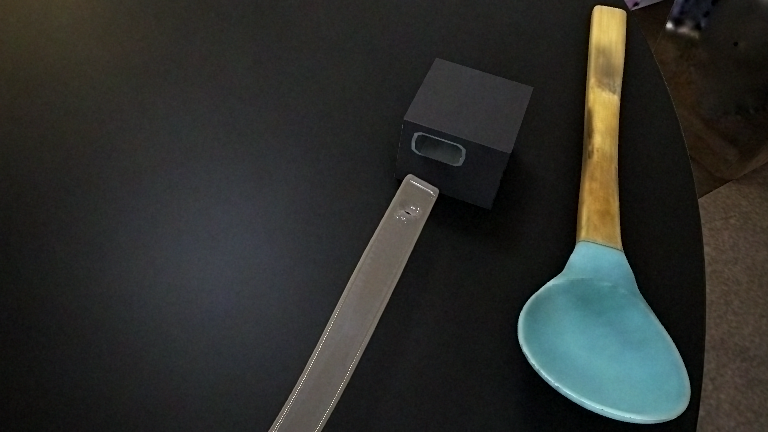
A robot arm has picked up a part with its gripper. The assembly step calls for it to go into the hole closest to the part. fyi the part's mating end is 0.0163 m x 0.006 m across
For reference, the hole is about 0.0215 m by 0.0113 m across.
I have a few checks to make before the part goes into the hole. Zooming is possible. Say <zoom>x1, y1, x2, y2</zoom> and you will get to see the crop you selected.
<zoom>310, 130, 530, 350</zoom>
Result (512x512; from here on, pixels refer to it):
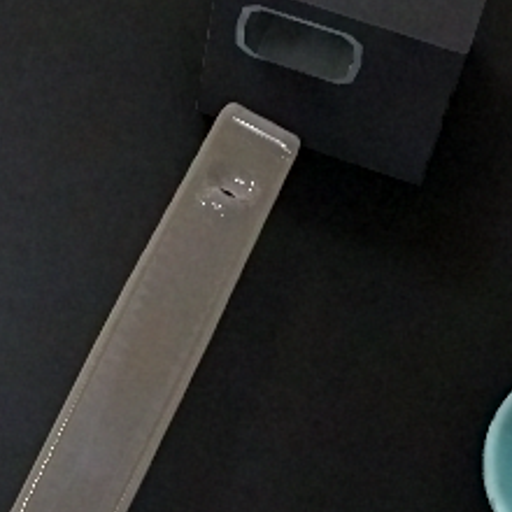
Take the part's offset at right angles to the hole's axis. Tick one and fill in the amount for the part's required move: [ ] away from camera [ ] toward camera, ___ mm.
Toward camera, 5.7 mm
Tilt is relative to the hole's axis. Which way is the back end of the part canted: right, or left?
It's canted left.
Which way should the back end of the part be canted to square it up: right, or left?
It should be canted right.
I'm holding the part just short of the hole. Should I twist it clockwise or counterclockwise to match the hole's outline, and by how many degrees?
Counterclockwise, 12 degrees.
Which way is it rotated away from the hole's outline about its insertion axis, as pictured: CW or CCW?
CW
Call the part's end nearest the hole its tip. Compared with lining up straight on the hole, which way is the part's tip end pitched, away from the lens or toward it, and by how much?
Away from the lens, 6°
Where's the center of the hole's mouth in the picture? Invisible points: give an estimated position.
[298, 45]
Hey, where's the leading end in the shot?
[262, 125]
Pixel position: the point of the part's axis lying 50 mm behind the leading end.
[166, 308]
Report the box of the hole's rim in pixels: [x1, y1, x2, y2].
[244, 10, 353, 78]
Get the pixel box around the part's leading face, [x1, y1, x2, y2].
[224, 99, 302, 151]
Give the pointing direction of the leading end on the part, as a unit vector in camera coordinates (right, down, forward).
[0.35, -0.62, 0.70]
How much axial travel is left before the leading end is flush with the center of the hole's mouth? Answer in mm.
17.2 mm
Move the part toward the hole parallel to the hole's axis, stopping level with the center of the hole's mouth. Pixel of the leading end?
[290, 65]
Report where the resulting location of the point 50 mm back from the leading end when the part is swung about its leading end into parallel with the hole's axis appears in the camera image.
[168, 331]
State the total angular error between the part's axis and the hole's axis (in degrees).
6°
